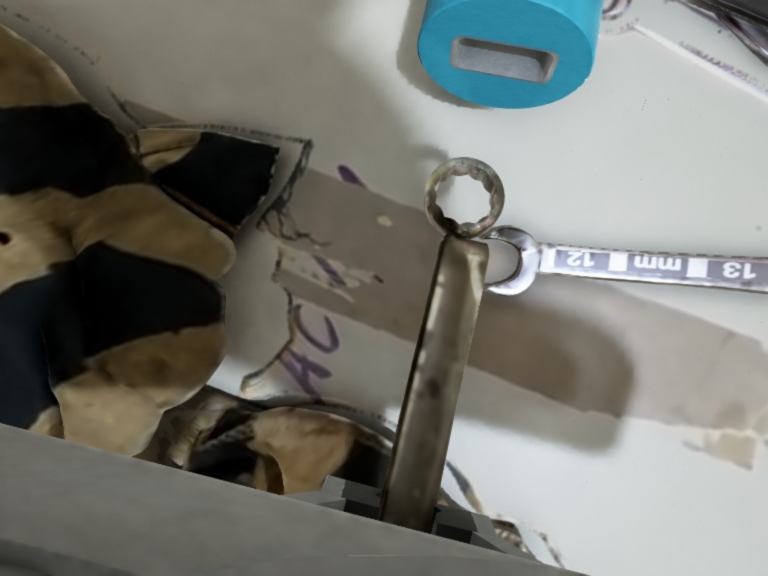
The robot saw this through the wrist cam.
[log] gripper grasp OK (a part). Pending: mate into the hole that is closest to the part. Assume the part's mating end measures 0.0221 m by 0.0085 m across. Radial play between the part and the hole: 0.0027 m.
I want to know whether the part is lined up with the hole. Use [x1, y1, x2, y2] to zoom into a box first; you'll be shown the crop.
[250, 0, 720, 470]
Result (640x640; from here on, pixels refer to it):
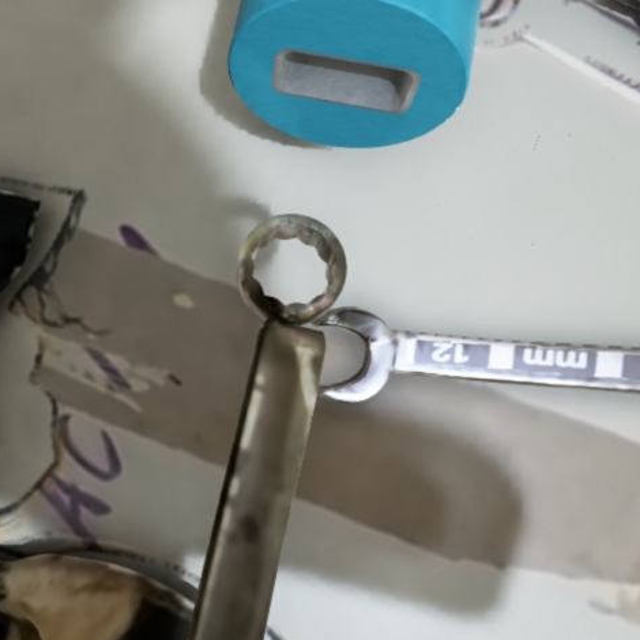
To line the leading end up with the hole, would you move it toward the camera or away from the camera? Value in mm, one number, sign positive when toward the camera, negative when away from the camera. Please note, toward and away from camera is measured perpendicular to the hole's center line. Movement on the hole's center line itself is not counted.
2
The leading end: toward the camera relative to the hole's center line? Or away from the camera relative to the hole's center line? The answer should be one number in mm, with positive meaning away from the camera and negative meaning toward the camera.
2
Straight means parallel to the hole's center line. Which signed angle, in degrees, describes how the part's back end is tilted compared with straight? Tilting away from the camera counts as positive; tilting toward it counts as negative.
+4°
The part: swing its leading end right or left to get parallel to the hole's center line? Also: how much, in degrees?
1° left
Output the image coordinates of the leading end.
(300, 219)
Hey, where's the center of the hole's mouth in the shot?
(343, 82)
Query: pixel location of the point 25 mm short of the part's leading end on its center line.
(276, 335)
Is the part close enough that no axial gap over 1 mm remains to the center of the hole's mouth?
No
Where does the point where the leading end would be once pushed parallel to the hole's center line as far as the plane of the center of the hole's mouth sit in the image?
(327, 85)
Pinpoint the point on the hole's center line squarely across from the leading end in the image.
(317, 217)
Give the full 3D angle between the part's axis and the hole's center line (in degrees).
4
